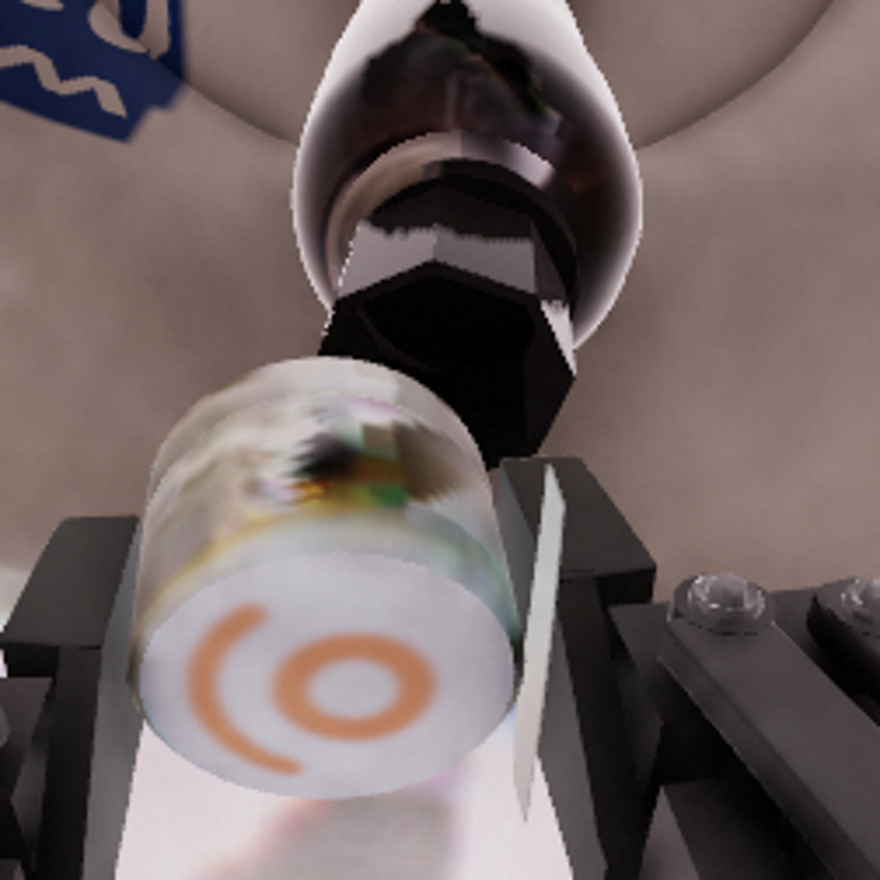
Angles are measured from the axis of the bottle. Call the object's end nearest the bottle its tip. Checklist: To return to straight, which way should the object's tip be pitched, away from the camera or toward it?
The tip should be pitched 5° toward the camera.

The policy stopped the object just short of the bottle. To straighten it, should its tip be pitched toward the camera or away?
Its tip should be pitched toward the camera.

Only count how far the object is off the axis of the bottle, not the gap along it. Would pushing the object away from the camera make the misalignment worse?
Yes

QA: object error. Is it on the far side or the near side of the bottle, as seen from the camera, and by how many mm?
Far side, 6 mm

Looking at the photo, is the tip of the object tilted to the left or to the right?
To the left.

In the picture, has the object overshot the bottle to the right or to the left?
It has overshot to the left.

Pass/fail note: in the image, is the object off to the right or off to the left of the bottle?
Off to the left
